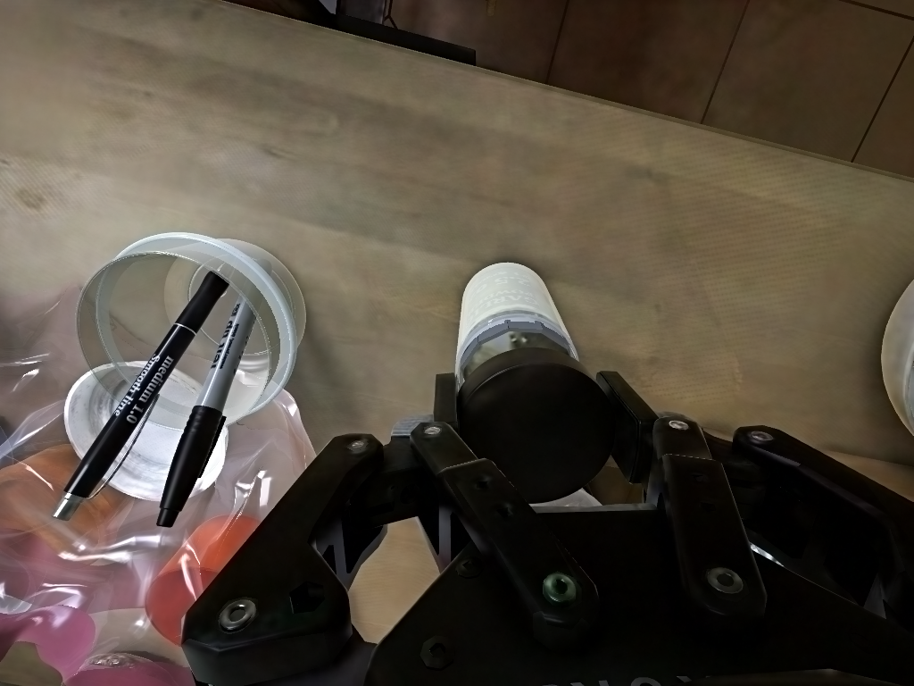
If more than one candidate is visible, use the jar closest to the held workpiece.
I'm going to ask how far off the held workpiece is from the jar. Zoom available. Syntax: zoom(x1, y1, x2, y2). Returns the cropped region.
zoom(400, 250, 680, 530)
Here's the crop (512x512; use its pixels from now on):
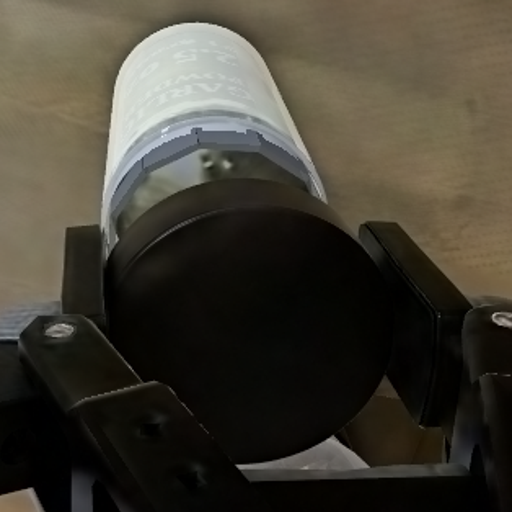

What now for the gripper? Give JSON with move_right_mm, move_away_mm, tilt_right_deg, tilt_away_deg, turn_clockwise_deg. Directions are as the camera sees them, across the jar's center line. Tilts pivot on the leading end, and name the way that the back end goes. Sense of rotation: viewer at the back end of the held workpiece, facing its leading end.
{"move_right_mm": -0.4, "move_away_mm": -4.3, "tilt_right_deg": -4, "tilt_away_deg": 0, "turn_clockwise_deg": 0}
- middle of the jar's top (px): (219, 249)
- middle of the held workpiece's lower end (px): (235, 305)
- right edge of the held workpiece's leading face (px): (372, 271)
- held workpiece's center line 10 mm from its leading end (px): (245, 333)
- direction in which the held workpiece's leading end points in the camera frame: [-0.04, -0.34, 0.94]

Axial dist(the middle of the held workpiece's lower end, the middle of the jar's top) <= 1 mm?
no
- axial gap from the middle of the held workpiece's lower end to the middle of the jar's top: 15.6 mm
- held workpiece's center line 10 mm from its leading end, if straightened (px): (241, 334)
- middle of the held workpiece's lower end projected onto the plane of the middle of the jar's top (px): (226, 267)
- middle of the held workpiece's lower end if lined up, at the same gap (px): (228, 286)
